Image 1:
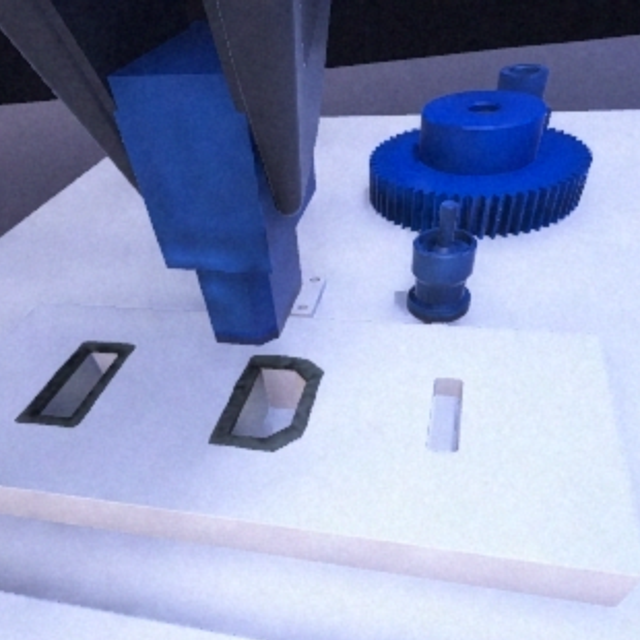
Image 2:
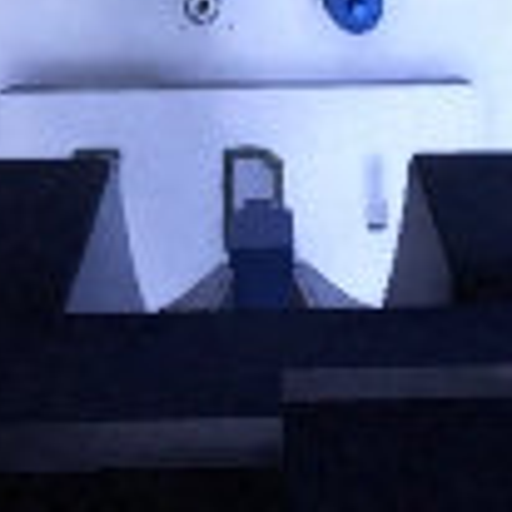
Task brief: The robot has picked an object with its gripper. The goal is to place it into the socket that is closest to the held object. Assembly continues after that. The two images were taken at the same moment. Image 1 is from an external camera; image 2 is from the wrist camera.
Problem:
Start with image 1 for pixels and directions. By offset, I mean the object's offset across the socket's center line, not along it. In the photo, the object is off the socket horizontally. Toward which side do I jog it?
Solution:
The left side
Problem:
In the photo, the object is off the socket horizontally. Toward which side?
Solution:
The right side
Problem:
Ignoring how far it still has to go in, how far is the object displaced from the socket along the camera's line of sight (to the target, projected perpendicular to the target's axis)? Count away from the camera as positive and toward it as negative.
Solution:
-2 mm
